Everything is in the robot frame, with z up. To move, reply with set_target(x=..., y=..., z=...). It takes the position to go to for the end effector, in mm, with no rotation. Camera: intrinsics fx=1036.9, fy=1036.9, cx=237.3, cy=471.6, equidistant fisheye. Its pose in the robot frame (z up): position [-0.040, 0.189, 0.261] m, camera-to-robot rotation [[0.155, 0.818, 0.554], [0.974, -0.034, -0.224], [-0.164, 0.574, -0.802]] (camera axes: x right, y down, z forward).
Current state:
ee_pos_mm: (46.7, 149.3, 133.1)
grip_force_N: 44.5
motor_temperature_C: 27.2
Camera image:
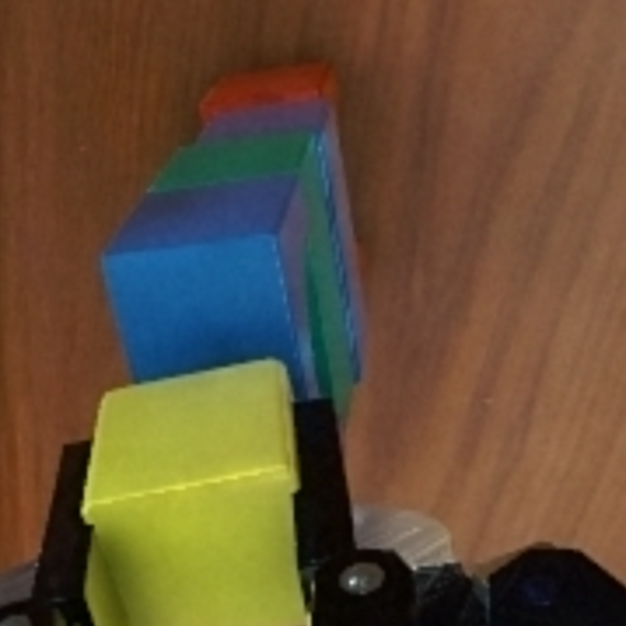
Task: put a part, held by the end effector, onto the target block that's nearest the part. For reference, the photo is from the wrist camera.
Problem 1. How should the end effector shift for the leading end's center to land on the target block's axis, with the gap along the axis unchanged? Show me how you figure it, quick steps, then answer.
Now at (46.7, 149.3, 133.1)
Move by (-0.6, 0.1, 0.0)
x: 46.7 - 0.6 = 46.1
y: 149.3 + 0.1 = 149.4
z: 133.1 + 0.0 = 133.1
Final answer: set_target(x=46.1, y=149.4, z=133.1)
